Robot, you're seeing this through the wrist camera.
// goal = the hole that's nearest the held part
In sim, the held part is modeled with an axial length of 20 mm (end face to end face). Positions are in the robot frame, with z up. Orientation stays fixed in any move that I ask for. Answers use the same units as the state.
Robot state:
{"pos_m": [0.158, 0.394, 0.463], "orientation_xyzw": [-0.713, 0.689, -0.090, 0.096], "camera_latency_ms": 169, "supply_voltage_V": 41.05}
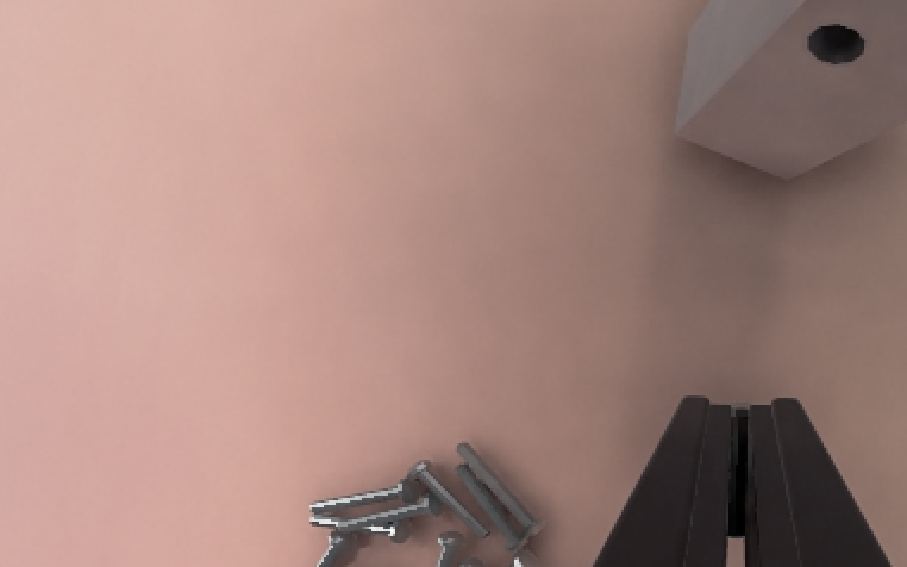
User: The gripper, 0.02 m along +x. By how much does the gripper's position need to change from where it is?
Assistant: [0.020, 0.000, 0.000]
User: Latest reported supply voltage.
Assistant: 41.05 V
